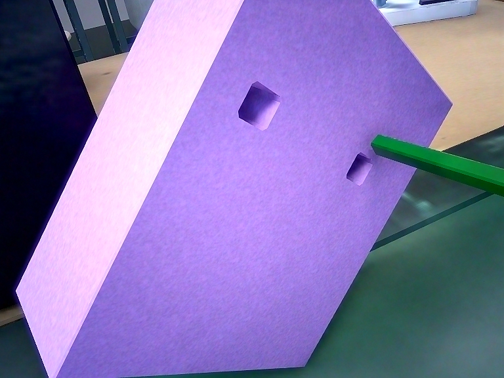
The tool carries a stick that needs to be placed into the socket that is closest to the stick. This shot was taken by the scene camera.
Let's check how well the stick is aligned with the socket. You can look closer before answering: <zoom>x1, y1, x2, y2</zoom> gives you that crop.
<zoom>344, 70, 504, 230</zoom>
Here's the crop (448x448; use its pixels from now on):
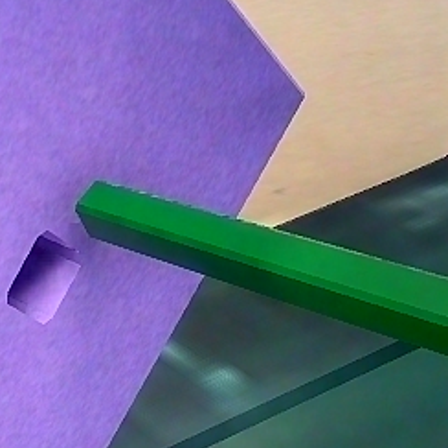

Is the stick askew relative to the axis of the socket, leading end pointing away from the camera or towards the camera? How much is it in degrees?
Away, 8 degrees

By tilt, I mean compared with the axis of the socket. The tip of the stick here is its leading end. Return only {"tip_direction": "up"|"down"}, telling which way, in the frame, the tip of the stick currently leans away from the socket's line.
{"tip_direction": "down"}

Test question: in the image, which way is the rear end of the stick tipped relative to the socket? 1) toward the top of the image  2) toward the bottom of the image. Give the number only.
1

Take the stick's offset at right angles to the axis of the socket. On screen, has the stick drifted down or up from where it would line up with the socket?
Up

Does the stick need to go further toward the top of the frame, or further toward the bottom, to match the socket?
Further toward the bottom

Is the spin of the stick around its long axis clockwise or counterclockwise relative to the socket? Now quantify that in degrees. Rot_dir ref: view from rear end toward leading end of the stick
Clockwise, 19 degrees

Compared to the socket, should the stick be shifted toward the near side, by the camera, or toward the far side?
Toward the far side, 1.8 mm.

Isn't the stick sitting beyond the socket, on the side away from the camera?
No

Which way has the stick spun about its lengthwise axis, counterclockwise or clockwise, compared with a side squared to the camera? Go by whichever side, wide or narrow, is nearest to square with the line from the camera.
Clockwise
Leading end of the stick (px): (94, 208)
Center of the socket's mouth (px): (45, 278)
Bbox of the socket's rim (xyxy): [2, 226, 86, 326]
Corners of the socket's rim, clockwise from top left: (43, 226), (86, 256), (47, 326), (2, 301)
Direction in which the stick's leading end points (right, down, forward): [-0.53, -0.31, 0.79]
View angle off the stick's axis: 50 degrees
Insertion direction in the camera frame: [-0.60, -0.39, 0.70]
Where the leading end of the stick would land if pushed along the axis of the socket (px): (72, 199)
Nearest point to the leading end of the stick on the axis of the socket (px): (66, 288)
